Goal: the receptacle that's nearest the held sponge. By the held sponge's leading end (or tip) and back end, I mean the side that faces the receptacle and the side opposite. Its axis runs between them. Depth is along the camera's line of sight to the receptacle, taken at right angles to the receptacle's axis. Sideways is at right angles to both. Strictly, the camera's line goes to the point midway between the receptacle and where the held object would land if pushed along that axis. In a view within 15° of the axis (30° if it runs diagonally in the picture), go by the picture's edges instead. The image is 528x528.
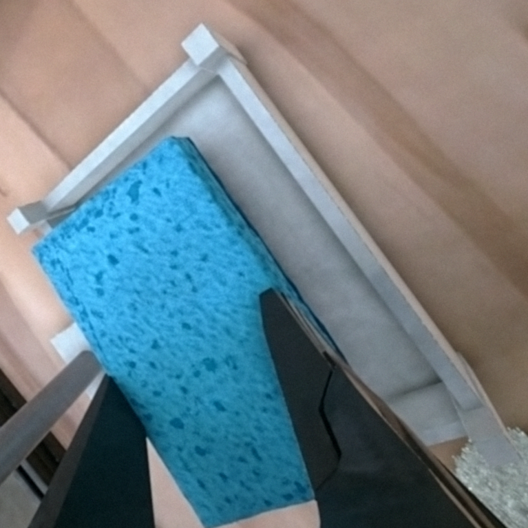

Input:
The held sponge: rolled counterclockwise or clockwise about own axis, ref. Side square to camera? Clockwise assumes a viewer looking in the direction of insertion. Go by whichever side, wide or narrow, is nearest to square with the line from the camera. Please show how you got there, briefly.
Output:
Across its leading end, its midline runs from x=117, y=189 to x=299, y=464
Square to the camera, that would run from x=86, y=228 to x=348, y=434
So it's rolled about 22° clockwise
Answer: Clockwise

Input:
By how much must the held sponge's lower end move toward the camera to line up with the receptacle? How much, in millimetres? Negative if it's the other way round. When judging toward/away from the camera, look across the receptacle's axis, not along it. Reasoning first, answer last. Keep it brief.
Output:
Leading end at x=204, y=321, receptacle at x=222, y=300
Gap along the axis ≈ 8.2 mm
Pushed straight in, it lands at x=212, y=309
Its miss has a component of 12.5 px away from the camera
Scale that way ≈ 2.52 px/mm
Offset = 12.5 / 2.52 = 5.0 mm
Answer: +5.0

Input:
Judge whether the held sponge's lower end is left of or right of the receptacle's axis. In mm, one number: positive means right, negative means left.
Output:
-1.4

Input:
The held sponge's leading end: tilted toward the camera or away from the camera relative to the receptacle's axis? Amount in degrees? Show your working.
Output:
Leading end at x=204, y=321
10 mm back along its center line: x=194, y=335
If it were straight, that would be at x=194, y=338
The difference has a component of 2.3 px toward the camera
At about 2.75 px/mm, that's 2.3 / 2.75 = 0.8 mm
Its back end leans asin(0.8 / 10) = 5° that way, so its leading end points away from the camera
Answer: Away, 5°
